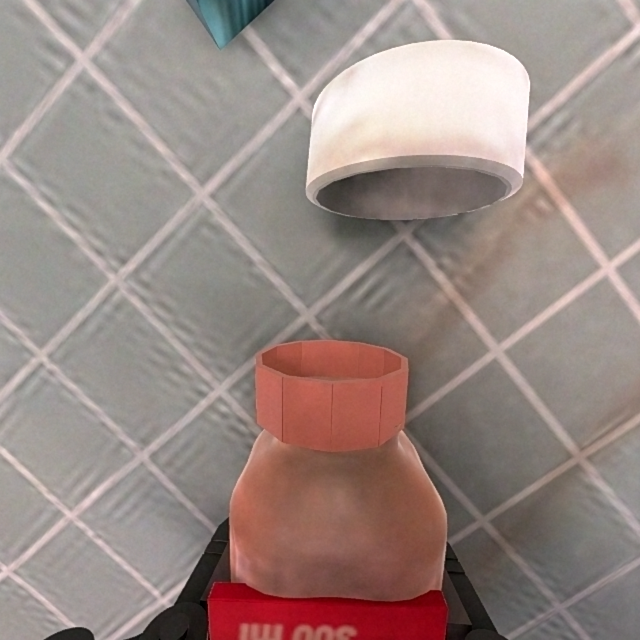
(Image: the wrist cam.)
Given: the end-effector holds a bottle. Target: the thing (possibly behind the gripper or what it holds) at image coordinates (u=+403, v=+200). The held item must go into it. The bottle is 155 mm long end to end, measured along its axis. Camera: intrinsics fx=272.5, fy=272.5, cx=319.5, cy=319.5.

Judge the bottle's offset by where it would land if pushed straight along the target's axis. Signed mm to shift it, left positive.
-14.1 mm

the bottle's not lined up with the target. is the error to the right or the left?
to the left

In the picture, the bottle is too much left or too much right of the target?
Too much left
